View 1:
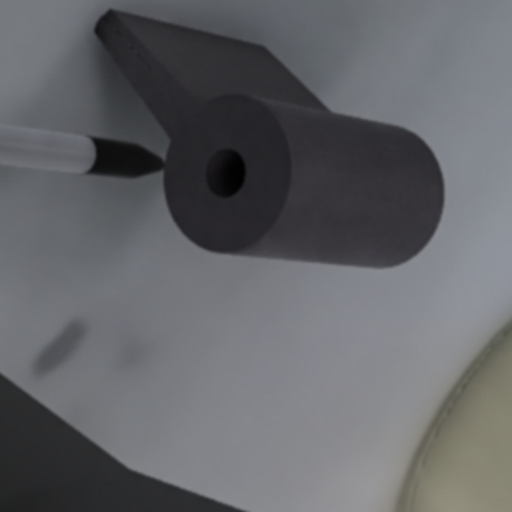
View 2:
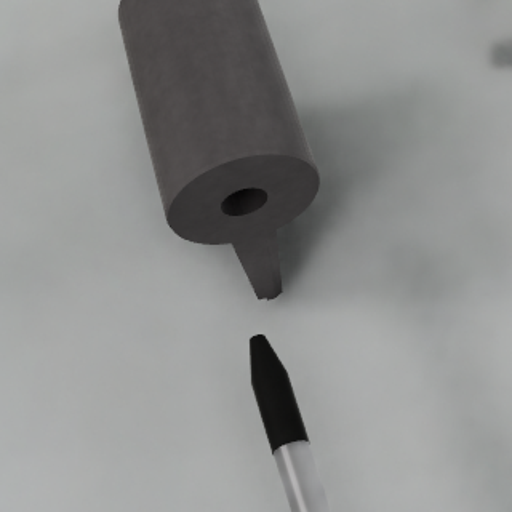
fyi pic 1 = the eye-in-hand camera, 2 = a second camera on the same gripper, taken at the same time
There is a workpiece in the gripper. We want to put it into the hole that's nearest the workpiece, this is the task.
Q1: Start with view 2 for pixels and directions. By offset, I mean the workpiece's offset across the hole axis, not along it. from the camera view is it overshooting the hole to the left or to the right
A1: to the left
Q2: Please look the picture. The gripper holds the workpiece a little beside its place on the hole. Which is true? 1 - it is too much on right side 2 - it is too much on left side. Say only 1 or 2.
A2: 2
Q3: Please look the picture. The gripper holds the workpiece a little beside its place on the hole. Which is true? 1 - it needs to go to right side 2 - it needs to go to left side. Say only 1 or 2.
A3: 1
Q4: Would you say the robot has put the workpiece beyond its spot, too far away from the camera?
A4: No
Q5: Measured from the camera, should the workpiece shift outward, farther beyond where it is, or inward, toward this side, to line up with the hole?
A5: Outward
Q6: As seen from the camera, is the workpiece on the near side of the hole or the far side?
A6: near
